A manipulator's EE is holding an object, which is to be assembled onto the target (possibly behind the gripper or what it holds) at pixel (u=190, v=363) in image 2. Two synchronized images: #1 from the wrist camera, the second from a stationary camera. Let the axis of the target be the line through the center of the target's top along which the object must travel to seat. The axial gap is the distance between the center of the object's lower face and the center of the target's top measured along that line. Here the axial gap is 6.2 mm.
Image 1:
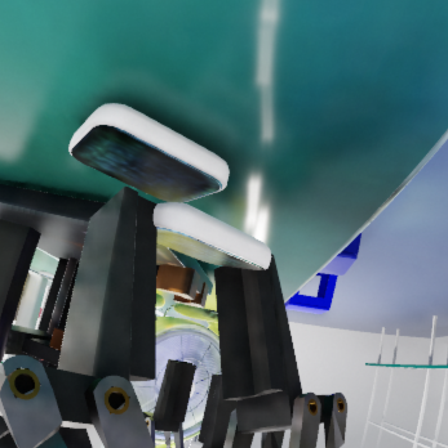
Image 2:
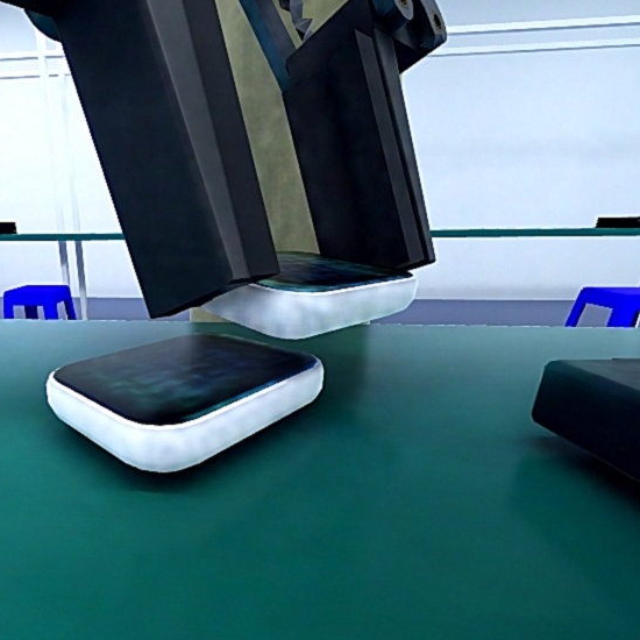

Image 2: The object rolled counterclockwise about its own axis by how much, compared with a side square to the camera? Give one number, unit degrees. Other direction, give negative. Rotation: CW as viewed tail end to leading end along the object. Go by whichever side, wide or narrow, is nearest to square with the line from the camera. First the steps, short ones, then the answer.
Across its leading end, its midline runs from (242, 297) to (350, 332)
Square to the camera, that would run from (224, 304) to (361, 321)
So it's rolled about 36° clockwise
Answer: -36
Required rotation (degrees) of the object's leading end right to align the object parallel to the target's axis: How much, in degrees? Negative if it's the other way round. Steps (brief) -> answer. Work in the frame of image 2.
Leading end at (290, 312)
10 mm back along its center line: (297, 268)
If it were straight, that would be at (293, 267)
The difference has a component of 4.0 px right
At about 4.67 px/mm, that's 4.0 / 4.67 = 0.9 mm
Its tail end leans asin(0.9 / 10) = 5° that way, so its leading end points left
Answer: 5
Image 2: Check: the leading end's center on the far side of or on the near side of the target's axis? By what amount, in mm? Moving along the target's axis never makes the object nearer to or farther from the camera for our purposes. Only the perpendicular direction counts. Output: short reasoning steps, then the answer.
Image 2: leading end at (290, 312), target at (190, 363)
Image 1: leading end at (202, 221), target at (143, 171)
Let g be the gap along the axis, d the offset away from image 2's camera, and s the offset to the right in image 2
s ≈ 20.4 mm
In image 2 it looks 11.3 mm out along the axis: 0.95 g + 0.31 d - 0.04 s = 11.3
In image 1 it looks 25.2 mm across the axis (right is positive): 0.95 d + 0.3 s = 25.2
Solving: g = 6.2 mm, d = 20.1 mm
Answer: far side, 20.1 mm
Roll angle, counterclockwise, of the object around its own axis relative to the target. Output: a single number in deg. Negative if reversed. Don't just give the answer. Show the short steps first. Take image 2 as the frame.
Across its leading end, its midline runs from (242, 297) to (350, 332)
Matched to the target, that would run from (238, 297) to (354, 331)
So it's rolled about 5° clockwise
Answer: -5
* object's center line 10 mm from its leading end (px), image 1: (194, 248)
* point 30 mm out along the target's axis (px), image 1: (116, 260)
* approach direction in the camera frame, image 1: [0.22, -0.89, 0.40]
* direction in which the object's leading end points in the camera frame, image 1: [0.28, -0.91, 0.31]
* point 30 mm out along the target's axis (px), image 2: (188, 196)
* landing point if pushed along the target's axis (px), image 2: (288, 339)
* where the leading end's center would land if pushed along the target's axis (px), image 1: (206, 205)
